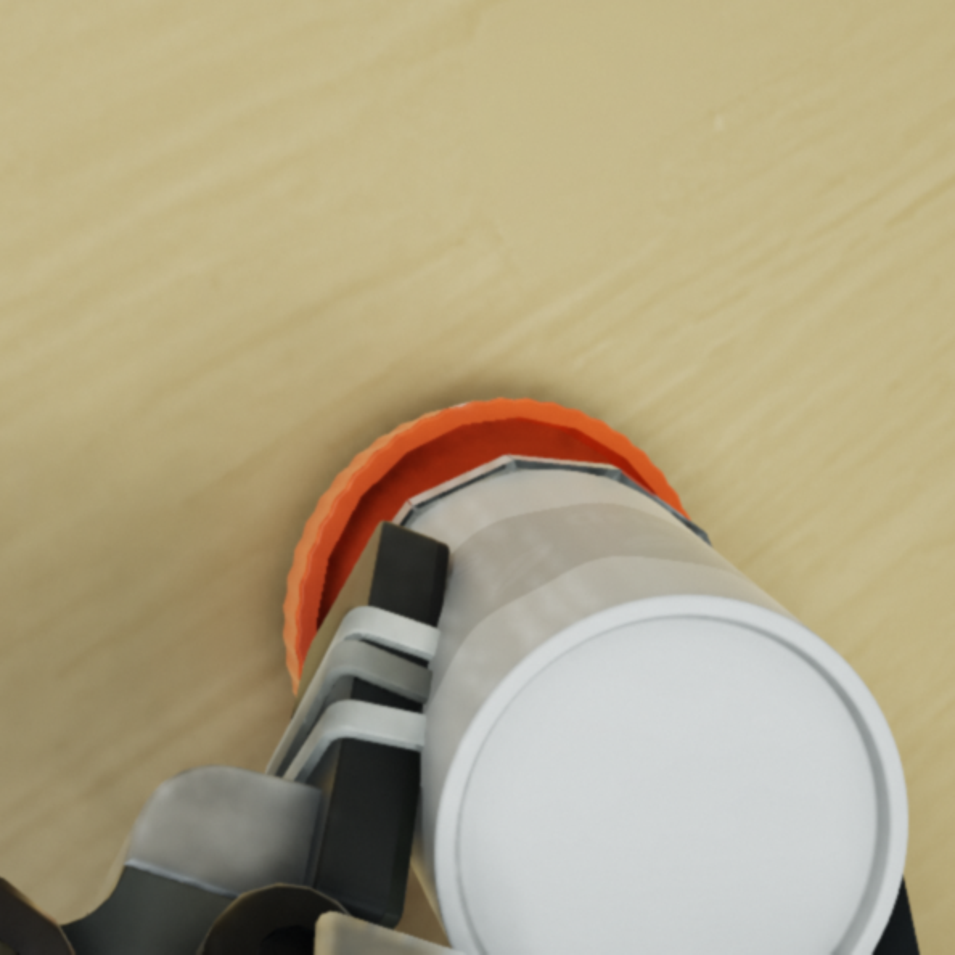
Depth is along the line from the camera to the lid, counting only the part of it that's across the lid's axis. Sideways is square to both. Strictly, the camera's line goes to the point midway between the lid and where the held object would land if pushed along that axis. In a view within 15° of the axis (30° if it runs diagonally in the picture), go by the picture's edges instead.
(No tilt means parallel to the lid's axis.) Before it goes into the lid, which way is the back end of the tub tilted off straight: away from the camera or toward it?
The back end is tilted 8° toward the camera.
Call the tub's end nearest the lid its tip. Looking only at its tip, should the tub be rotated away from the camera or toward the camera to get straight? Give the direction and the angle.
Toward the camera, 8°
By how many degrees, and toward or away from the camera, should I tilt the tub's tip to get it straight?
8 degrees, toward the camera.
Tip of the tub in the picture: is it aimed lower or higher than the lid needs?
higher
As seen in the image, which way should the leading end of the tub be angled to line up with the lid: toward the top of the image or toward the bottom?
bottom
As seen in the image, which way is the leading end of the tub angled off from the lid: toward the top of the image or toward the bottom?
top
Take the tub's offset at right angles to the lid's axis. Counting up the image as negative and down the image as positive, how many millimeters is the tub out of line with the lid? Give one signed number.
+3 mm
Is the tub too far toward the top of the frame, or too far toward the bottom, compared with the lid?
Too far toward the bottom
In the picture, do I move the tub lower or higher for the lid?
Move it higher in the picture.
